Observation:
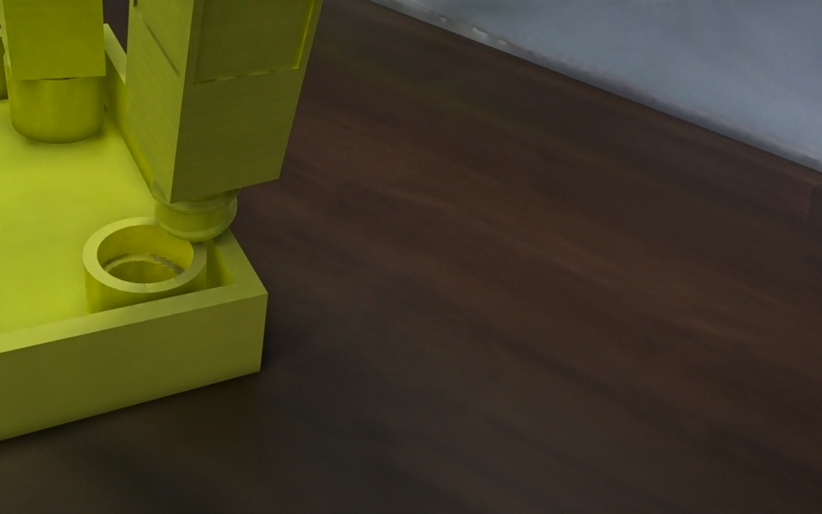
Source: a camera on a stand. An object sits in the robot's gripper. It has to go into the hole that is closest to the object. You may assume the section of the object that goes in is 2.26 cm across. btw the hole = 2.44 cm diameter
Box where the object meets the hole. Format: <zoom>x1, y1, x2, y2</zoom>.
<zoom>0, 0, 400, 400</zoom>
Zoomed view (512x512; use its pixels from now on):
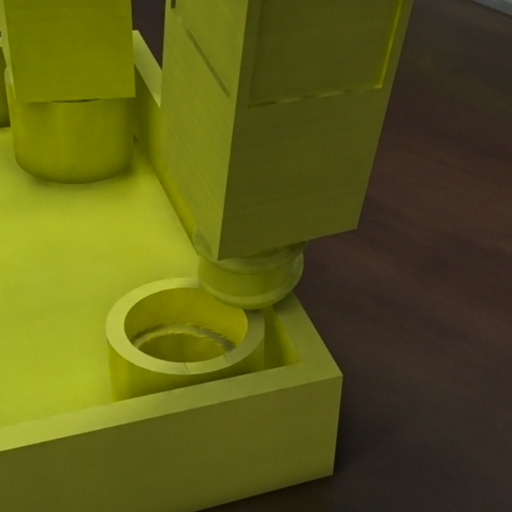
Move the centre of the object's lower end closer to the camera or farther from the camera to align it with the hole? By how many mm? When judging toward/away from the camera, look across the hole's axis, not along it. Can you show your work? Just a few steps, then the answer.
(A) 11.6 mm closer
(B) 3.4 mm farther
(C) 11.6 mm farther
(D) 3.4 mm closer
Bottom at [245, 276], hole at [186, 323]
Gap along the axis ≈ 4.0 mm
Pushed straight in, it lands at [244, 290]
Its miss has a component of 33.7 px farther from the camera
Scale that way ≈ 2.9 px/mm
Offset = 33.7 / 2.9 = 11.6 mm
Answer: A
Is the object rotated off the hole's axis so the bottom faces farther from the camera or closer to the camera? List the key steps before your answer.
Bottom at [245, 276]
50 mm back along its center line: [271, 97]
If it were straight, that would be at [250, 67]
The difference has a component of 24.2 px closer to the camera
At about 2.51 px/mm, that's 24.2 / 2.51 = 9.6 mm
Its upper end leans asin(9.6 / 50) = 11° that way, so its bottom points farther from the camera
Answer: Farther
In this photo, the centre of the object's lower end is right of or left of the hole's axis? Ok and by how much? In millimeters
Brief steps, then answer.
Bottom at [245, 276], hole at [186, 323]
Gap along the axis ≈ 4.0 mm
Pushed straight in, it lands at [244, 290]
Its miss has a component of 57.8 px right
Scale that way ≈ 4.82 px/mm
Offset = 57.8 / 4.82 = 12.0 mm
Answer: Right, 12.0 mm
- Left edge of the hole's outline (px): [123, 323]
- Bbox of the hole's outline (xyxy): [124, 287, 247, 362]
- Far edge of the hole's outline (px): [188, 287]
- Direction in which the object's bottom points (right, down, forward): [-0.29, 0.63, 0.72]
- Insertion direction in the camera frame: [-0.18, 0.77, 0.62]
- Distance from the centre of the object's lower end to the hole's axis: 16.7 mm
